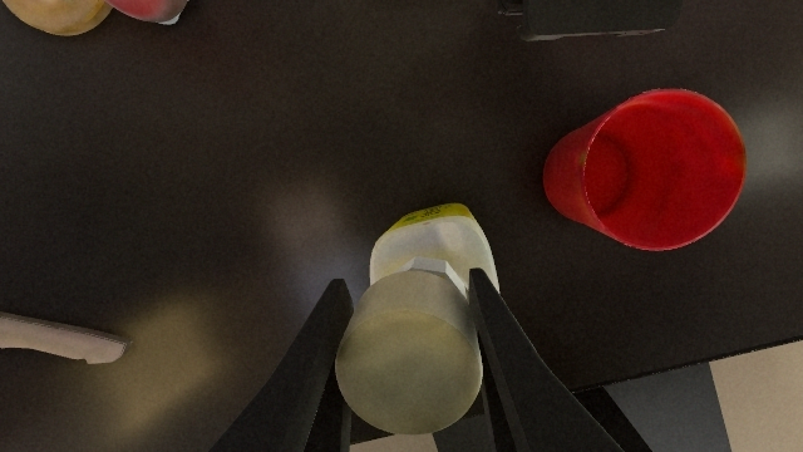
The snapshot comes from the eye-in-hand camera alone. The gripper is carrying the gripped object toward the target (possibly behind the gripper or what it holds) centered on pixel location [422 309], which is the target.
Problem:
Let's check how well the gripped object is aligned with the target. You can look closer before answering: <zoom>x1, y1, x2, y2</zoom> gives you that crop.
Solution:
<zoom>330, 230, 510, 410</zoom>
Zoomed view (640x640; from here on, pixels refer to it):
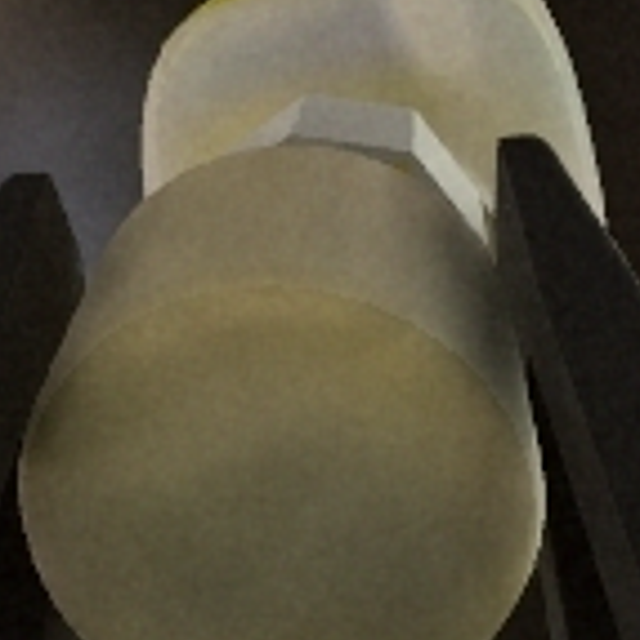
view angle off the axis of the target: 20.9°
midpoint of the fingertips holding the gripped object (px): (278, 197)
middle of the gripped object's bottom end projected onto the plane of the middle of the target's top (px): (310, 275)
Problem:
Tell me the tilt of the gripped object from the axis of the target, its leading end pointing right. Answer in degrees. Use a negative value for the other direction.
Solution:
-3.1
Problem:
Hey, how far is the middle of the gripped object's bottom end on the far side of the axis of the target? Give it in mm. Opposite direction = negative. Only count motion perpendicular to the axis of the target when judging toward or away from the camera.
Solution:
-0.3
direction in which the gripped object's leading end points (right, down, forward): [0.08, -0.26, 0.96]
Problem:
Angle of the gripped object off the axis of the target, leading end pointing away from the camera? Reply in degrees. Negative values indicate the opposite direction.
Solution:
-7.2
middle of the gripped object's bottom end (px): (295, 346)
